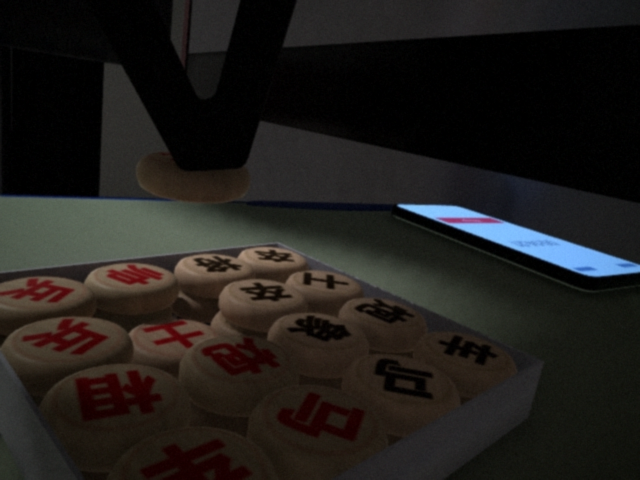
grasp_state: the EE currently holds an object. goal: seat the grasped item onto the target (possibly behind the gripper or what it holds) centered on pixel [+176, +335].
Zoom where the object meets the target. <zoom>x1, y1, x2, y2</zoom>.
<zoom>40, 80, 390, 430</zoom>
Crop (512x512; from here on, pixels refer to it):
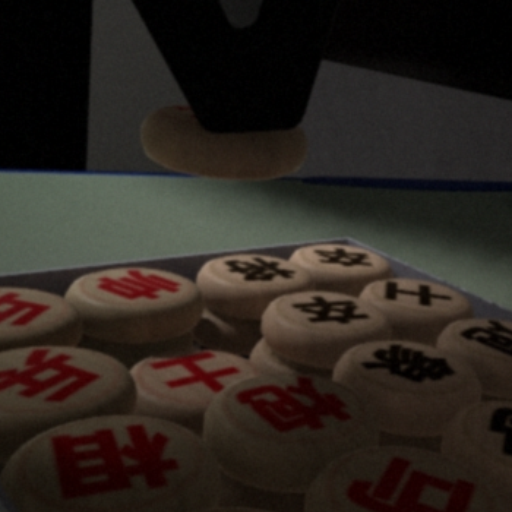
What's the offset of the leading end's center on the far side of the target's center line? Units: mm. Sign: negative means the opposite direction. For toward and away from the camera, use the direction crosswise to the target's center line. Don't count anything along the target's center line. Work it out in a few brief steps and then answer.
Leading end at [224, 164], target at [199, 373]
Gap along the axis ≈ 39.6 mm
Pushed straight on, it lands at [206, 380]
Its miss has a component of 6.4 px toward the camera
Scale that way ≈ 2.52 px/mm
Offset = 6.4 / 2.52 = 2.5 mm
Answer: -2.5
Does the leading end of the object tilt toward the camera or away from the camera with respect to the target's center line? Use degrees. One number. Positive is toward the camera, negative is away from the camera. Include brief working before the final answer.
If it were straight, the object would be seen about 79° from end-on
It's seen about 78° from end-on
Its top leans 79 - 78 = 1° toward the camera, so its leading end points away from the camera
Answer: -1
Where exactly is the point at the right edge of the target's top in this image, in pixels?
[268, 375]
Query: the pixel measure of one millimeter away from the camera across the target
2.5
